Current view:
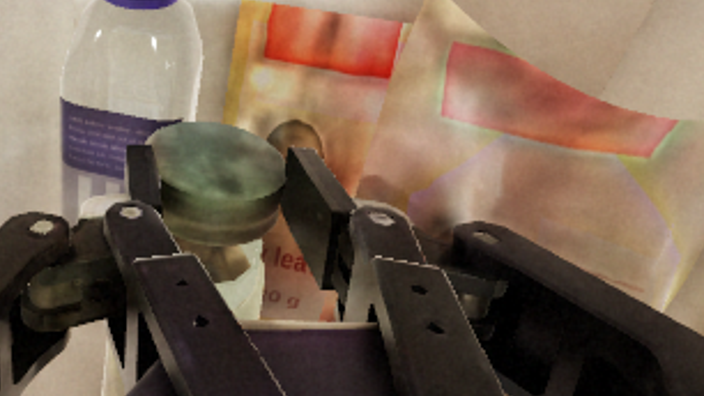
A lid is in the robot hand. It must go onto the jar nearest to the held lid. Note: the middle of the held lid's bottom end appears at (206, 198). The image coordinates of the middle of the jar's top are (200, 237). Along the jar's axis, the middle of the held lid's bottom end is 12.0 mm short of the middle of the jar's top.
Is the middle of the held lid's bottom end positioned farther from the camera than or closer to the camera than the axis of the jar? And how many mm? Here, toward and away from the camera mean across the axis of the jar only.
5.4 mm farther
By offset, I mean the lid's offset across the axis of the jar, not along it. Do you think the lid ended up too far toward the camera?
No
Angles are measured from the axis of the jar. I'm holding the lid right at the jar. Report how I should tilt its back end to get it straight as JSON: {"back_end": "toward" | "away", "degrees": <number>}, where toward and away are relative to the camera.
{"back_end": "toward", "degrees": 8}
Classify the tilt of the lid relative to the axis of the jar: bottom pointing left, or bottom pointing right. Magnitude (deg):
1° left
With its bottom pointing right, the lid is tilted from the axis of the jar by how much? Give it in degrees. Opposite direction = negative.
-1
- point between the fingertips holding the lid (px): (215, 177)
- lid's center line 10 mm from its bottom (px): (211, 171)
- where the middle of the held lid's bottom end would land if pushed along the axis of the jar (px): (202, 225)
